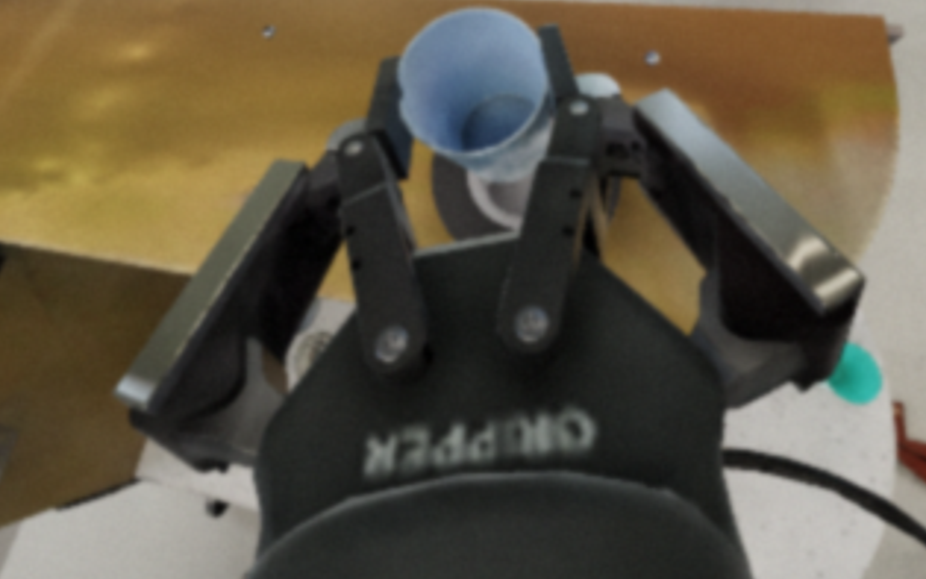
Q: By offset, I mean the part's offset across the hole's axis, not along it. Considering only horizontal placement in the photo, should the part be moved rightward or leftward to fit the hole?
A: It should be moved rightward.
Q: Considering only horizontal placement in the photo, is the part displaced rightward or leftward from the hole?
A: It's displaced leftward.
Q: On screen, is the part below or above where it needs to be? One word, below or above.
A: above
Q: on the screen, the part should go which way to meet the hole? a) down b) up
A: a
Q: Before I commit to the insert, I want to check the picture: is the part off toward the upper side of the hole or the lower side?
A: It's off toward the upper side in the picture.
